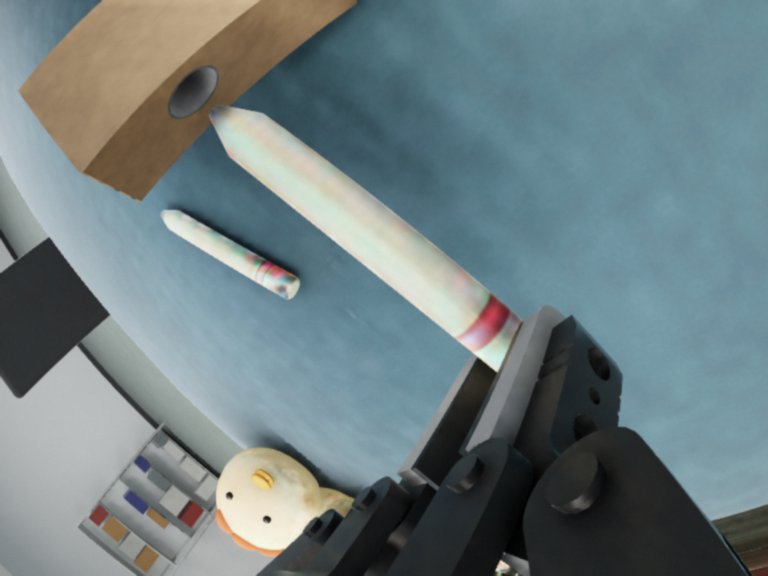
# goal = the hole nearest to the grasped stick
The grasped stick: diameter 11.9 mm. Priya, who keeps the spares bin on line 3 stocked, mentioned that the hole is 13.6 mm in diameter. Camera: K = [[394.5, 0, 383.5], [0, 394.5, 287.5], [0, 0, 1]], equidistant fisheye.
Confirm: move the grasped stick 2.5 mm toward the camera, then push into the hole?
Not yet. Swing the grasped stick's rear end 3.5° down in the image and 4.3° away from the camera, pivoting on its leading end. Then make that move, and slide it straight in.
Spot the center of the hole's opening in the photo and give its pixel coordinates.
(194, 92)
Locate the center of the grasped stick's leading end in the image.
(214, 111)
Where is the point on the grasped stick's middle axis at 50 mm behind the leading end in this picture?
(386, 244)
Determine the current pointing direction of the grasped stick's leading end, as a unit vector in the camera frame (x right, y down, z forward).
[-0.78, -0.63, -0.03]
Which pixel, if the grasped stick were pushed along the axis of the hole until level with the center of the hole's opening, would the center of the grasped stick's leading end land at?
(197, 96)
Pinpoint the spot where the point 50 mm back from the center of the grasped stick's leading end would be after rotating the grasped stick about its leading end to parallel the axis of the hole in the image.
(376, 256)
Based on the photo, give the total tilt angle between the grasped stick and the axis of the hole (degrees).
5.6°
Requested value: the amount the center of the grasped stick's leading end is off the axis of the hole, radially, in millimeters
2.5 mm
